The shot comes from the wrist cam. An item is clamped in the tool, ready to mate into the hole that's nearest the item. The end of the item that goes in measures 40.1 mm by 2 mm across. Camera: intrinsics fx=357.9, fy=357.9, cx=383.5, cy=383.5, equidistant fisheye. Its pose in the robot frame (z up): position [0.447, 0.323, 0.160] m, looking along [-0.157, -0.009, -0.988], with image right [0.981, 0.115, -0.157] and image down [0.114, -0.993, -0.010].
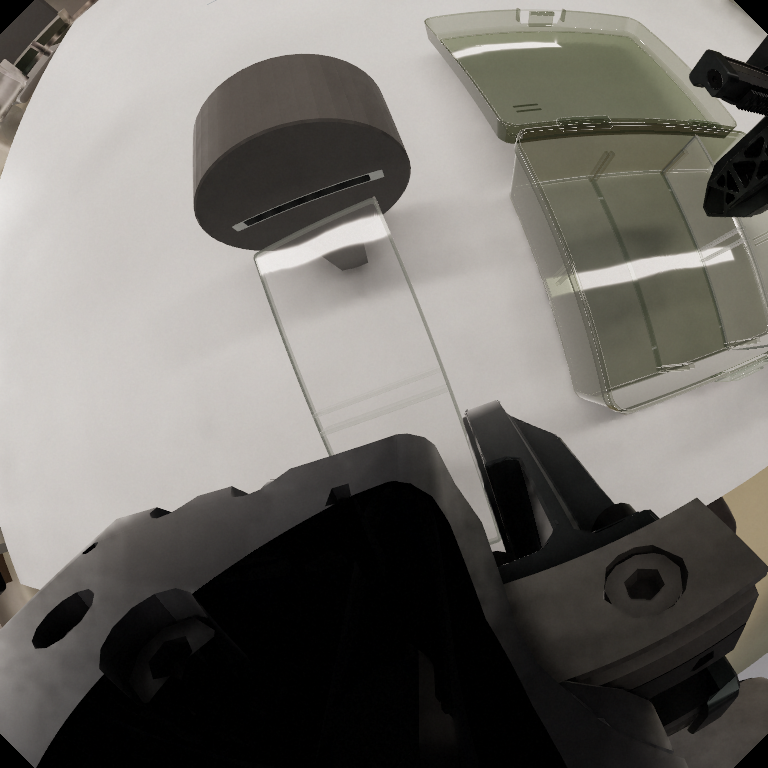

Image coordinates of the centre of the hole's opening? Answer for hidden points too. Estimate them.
(304, 199)
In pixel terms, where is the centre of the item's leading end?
(311, 225)
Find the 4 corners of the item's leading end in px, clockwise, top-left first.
(253, 254), (373, 196), (374, 199), (256, 255)
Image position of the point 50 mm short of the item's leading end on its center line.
(373, 386)
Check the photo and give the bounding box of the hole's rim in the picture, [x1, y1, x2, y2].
[242, 174, 370, 226]
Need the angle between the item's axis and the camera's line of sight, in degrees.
67°
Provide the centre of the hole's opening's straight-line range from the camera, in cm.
11.5 cm
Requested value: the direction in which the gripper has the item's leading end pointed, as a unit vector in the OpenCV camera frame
[-0.36, -0.93, -0.08]
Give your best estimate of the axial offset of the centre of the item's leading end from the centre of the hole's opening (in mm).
11 mm
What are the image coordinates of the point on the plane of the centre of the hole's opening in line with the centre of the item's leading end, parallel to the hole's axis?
(305, 196)
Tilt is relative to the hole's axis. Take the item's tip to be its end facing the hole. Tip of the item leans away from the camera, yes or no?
No
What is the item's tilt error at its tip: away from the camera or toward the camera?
The tip is off by 7° toward the camera.
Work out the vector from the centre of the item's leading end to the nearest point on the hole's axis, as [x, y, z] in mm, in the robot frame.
[-0.7, -0.3, -1.7]
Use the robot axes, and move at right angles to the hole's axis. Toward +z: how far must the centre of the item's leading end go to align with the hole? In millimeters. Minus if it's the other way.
-2
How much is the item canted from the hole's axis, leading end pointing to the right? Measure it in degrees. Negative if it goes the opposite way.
-7
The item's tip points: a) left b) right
a
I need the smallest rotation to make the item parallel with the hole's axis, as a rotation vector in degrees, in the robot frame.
[-8, -3, -6]
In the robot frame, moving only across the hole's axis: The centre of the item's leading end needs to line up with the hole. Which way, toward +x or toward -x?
-x
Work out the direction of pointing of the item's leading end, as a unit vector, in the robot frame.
[-0.45, 0.88, 0.15]
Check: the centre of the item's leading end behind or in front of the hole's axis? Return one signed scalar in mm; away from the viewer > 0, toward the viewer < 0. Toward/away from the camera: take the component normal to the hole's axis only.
-2
